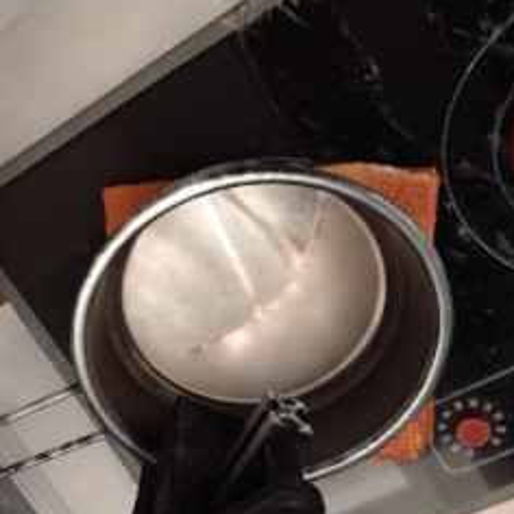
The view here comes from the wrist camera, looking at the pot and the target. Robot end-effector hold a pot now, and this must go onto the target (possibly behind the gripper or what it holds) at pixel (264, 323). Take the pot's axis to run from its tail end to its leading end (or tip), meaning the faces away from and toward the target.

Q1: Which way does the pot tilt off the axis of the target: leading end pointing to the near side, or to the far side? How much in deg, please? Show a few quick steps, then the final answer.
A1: Leading end at (251, 297)
20 mm back along its center line: (259, 333)
If it were straight, that would be at (247, 321)
The difference has a component of 11.0 px to the far side
At about 3.4 px/mm, that's 11.0 / 3.4 = 3.2 mm
Its tail end leans asin(3.2 / 20) = 9° that way, so its leading end points to the near side
Answer: 9° to the near side
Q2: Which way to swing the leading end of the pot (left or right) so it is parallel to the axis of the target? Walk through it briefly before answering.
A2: Leading end at (251, 297)
20 mm back along its center line: (259, 333)
If it were straight, that would be at (247, 321)
The difference has a component of 13.1 px right
At about 3.66 px/mm, that's 13.1 / 3.66 = 3.6 mm
Its tail end leans asin(3.6 / 20) = 10° that way, so its leading end points left
Answer: Right
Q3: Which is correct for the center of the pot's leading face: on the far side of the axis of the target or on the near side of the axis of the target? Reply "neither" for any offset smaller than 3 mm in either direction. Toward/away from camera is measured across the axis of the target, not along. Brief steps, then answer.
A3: Leading end at (251, 297), target at (264, 323)
Gap along the axis ≈ 16.8 mm
Pushed straight on, it lands at (255, 281)
Its miss has a component of 40.2 px to the near side
Scale that way ≈ 2.79 px/mm
Offset = 40.2 / 2.79 = 14.4 mm
Answer: Near side
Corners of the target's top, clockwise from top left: (96, 175), (436, 159), (424, 465), (127, 456)
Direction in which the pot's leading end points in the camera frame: [-0.03, -0.42, 0.90]
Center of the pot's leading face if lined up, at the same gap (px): (262, 343)
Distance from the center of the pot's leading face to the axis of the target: 15.4 mm
